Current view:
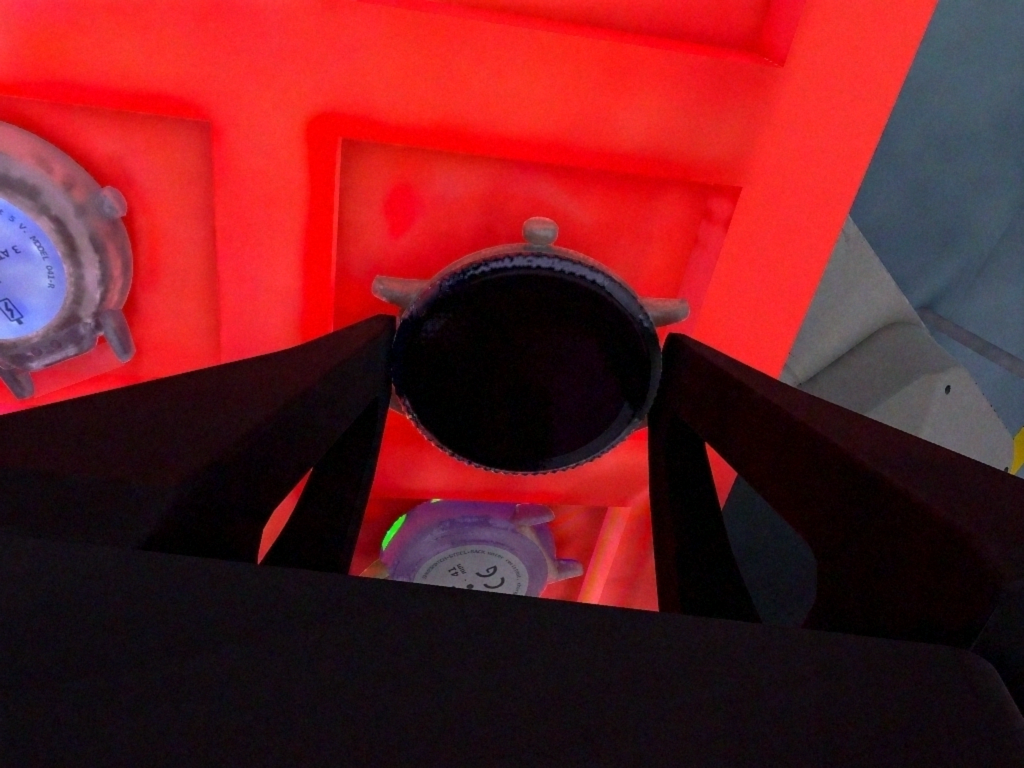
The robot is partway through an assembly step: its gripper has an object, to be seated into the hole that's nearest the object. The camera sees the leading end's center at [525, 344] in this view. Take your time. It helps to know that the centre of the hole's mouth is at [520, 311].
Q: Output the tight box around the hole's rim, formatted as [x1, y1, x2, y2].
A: [323, 133, 743, 440]
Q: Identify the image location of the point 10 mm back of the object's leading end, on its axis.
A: [526, 378]
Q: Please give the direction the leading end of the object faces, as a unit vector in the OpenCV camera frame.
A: [0.01, -0.58, 0.81]
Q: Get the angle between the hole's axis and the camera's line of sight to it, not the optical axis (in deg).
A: 30°
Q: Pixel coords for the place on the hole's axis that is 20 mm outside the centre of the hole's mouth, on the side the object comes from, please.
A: [535, 371]
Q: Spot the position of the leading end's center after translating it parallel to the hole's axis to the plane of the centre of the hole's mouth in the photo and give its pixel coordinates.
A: [517, 310]
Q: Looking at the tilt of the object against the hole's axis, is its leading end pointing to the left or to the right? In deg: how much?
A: Right, 8°
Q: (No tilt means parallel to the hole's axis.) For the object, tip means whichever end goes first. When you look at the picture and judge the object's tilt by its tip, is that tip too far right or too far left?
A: The tip is too far right.
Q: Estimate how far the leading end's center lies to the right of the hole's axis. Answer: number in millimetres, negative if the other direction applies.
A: -0.5
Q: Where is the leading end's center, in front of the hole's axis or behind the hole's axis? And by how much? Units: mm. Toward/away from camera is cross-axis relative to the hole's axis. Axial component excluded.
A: In front, 0.4 mm
